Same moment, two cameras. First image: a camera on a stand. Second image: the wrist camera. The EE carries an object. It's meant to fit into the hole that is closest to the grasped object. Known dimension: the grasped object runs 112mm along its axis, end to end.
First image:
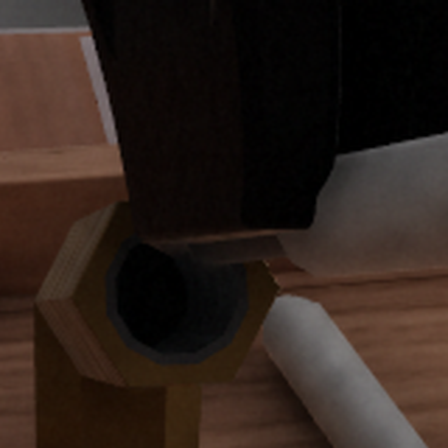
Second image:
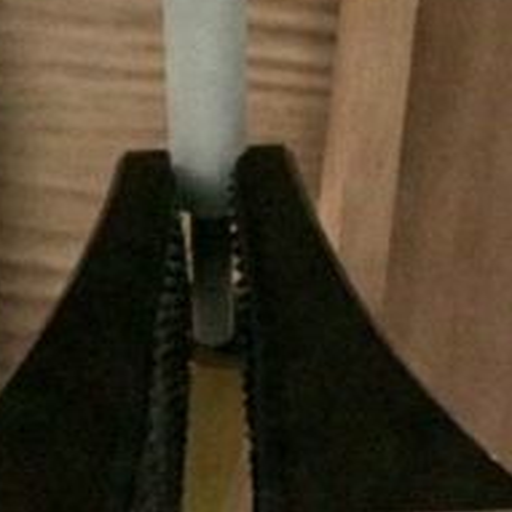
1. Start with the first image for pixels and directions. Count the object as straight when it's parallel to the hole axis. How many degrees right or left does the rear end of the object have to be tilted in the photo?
12° left.
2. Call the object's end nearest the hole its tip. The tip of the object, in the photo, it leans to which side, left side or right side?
left
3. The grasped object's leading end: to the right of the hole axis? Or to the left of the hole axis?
right
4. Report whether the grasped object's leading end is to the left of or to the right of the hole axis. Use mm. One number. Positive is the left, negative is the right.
-2.5
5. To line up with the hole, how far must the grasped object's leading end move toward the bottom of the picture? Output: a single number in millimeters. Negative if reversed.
+4.5
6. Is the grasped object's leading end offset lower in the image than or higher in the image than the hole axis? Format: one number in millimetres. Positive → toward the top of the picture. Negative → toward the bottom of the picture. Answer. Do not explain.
+4.5
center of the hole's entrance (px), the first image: (177, 292)
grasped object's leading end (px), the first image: (212, 235)
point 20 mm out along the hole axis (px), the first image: (215, 289)
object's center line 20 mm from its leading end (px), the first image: (314, 220)
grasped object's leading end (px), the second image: (213, 332)
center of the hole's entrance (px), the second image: (230, 324)
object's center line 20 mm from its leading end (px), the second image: (210, 208)
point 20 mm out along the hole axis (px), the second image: (266, 205)
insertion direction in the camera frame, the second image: [-0.26, 0.70, 0.66]
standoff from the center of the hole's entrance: 2.8 mm
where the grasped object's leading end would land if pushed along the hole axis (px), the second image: (208, 348)
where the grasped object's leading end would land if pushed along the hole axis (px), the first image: (207, 236)
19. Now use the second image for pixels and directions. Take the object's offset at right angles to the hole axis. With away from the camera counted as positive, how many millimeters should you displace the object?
4.9 mm
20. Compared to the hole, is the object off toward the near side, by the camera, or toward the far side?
Toward the near side, 4.9 mm.
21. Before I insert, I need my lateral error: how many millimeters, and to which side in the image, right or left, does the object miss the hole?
1.7 mm, left
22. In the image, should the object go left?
No
